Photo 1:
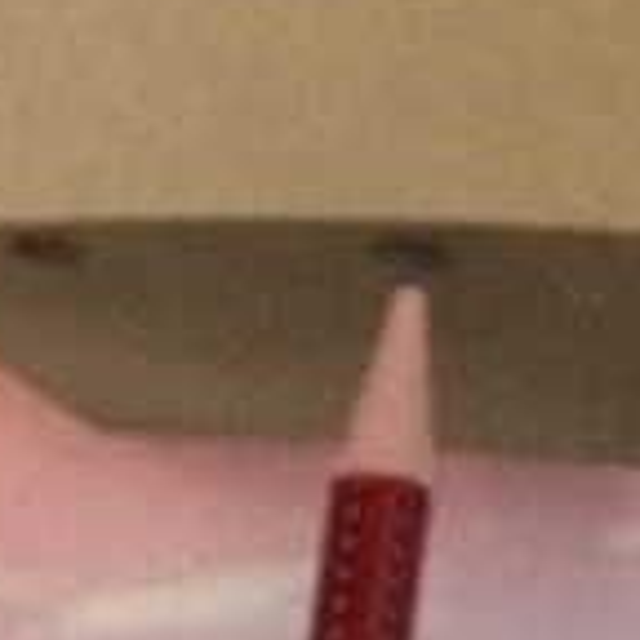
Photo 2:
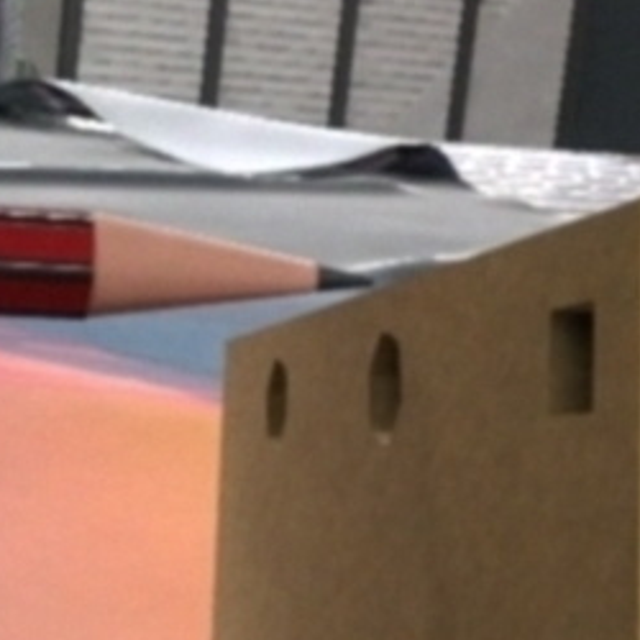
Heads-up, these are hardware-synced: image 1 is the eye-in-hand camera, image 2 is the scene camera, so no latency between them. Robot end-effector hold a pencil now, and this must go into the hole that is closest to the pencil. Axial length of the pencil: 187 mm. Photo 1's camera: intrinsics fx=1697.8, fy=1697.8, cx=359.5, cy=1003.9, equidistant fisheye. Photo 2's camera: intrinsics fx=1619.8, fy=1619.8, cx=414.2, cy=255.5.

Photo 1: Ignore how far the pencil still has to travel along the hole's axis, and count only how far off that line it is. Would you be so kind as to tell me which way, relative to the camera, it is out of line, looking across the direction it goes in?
Toward the camera

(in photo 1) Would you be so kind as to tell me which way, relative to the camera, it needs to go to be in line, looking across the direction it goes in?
Away from the camera
